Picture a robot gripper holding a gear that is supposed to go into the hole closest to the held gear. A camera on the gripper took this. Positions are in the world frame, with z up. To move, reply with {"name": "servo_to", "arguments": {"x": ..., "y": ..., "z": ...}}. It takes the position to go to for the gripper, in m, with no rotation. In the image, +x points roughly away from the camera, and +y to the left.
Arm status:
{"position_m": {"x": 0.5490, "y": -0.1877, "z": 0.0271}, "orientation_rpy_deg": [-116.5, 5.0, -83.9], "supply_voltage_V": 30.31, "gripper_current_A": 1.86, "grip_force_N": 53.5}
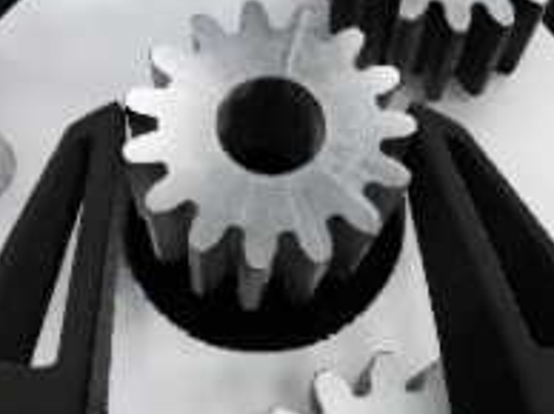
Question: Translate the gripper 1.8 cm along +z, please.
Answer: {"name": "servo_to", "arguments": {"x": 0.5490, "y": -0.1877, "z": 0.0451}}

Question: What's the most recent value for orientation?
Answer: [-116.5, 5.0, -83.9]
